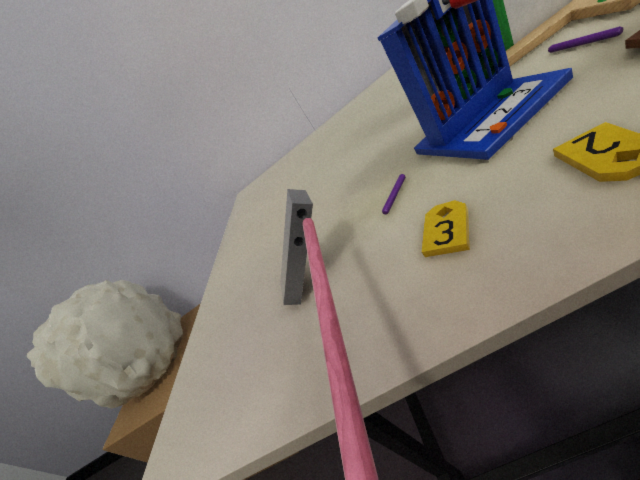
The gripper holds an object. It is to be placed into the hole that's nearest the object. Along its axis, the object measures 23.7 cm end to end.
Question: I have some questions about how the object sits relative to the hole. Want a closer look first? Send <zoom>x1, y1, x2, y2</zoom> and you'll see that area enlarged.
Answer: <zoom>250, 160, 350, 260</zoom>
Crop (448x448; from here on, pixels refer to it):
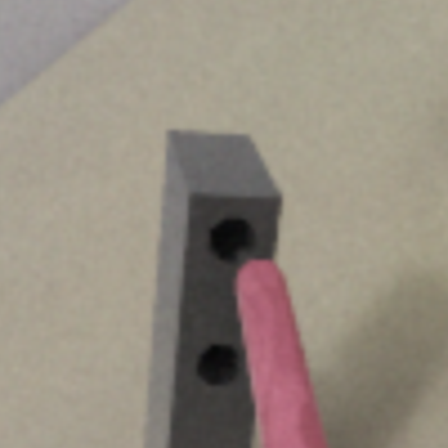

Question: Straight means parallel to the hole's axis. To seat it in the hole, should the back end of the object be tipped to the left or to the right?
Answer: right

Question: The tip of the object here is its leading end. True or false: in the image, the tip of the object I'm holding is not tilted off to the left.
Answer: True

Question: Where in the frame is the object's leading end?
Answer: (257,266)

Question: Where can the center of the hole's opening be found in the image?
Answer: (232,240)

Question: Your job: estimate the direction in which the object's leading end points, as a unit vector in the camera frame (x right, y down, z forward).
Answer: [-0.13, -0.48, 0.87]

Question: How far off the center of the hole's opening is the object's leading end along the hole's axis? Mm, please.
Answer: 14.3 mm

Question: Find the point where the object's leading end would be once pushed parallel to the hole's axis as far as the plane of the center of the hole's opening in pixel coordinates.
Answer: (245,238)

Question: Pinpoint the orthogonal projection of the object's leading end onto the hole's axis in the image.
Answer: (243,268)

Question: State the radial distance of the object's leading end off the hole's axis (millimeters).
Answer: 2.7 mm

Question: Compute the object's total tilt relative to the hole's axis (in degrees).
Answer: 5°
